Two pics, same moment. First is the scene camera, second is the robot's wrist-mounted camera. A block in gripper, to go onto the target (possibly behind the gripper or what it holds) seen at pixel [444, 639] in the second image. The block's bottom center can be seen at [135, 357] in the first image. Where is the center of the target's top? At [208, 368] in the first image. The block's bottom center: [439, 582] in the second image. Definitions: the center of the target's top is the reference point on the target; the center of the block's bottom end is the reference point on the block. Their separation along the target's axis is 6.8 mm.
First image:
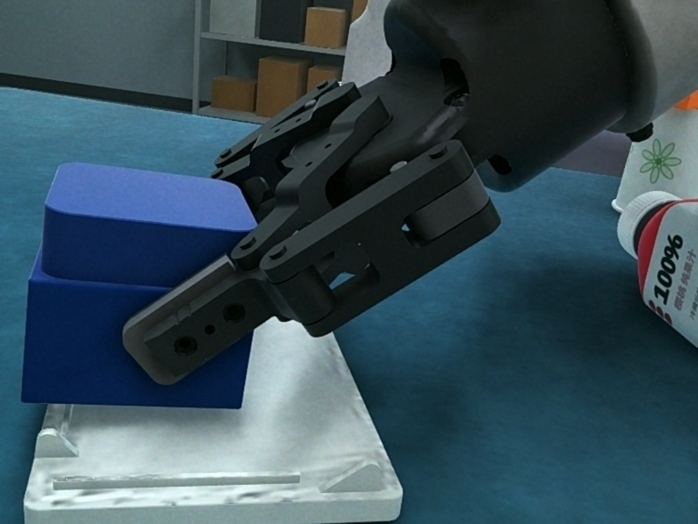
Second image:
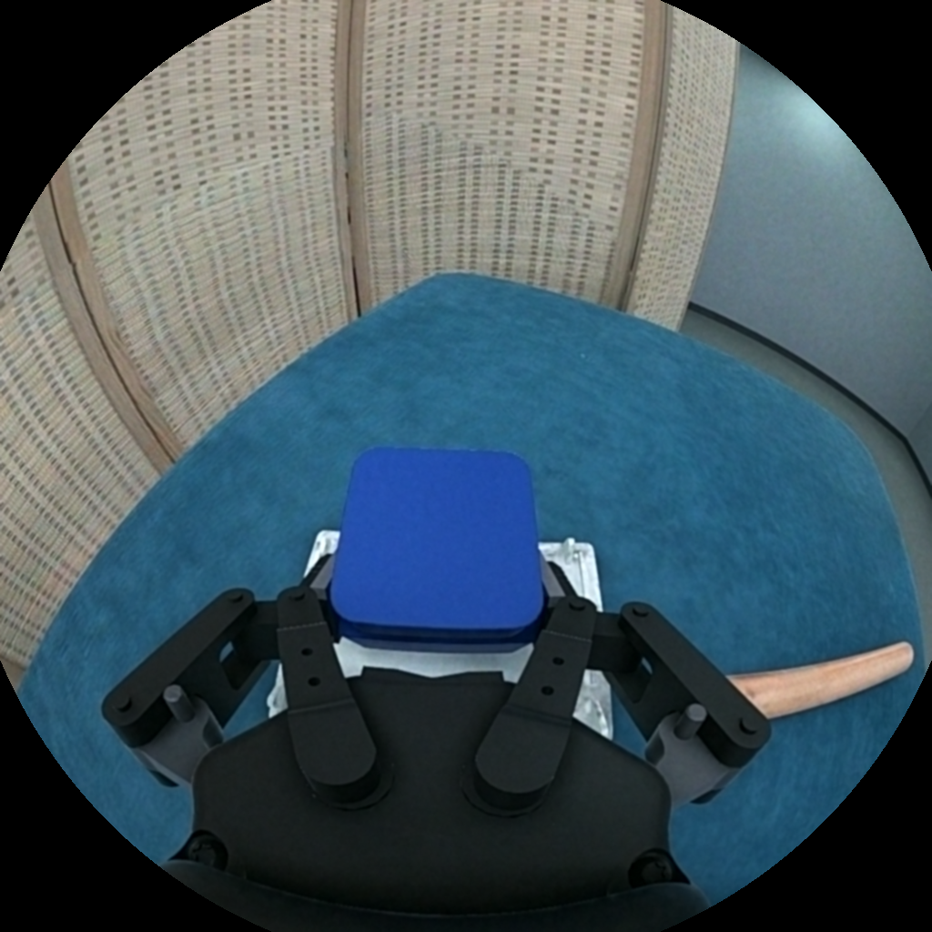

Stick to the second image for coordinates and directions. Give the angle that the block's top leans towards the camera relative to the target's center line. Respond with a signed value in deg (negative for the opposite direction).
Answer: 5
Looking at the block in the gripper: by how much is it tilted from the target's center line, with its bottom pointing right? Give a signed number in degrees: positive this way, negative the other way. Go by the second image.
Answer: -1
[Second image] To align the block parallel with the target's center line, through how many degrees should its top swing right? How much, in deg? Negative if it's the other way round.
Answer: -1
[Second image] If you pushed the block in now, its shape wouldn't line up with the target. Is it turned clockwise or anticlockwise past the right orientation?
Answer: It's turned anticlockwise past it.
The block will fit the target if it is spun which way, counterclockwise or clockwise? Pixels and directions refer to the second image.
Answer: clockwise
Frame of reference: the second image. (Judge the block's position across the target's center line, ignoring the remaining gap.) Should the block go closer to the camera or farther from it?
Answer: Closer
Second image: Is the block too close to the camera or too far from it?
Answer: Too far
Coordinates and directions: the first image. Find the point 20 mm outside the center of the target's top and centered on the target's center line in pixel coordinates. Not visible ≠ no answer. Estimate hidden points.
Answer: [210, 317]
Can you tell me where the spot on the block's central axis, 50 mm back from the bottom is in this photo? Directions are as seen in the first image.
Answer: [151, 215]
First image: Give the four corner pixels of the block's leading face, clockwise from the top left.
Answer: [44, 311], [220, 323], [242, 410], [19, 403]
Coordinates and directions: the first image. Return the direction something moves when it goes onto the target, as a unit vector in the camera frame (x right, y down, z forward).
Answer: [-0.11, 0.93, 0.35]
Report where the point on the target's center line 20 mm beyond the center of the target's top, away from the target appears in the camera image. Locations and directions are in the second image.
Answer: [443, 628]
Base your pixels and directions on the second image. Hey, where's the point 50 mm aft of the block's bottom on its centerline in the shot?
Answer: [438, 537]
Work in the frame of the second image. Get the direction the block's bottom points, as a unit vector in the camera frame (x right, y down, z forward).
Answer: [-0.06, 0.58, 0.81]
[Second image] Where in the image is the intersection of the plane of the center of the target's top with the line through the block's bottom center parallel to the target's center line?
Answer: [440, 587]
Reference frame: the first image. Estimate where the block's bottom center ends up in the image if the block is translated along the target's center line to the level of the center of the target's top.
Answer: [135, 374]
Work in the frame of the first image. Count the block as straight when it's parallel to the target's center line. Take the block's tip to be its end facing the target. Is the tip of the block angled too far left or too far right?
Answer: Too far left
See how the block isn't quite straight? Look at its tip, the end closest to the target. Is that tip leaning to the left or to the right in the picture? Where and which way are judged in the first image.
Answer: Left
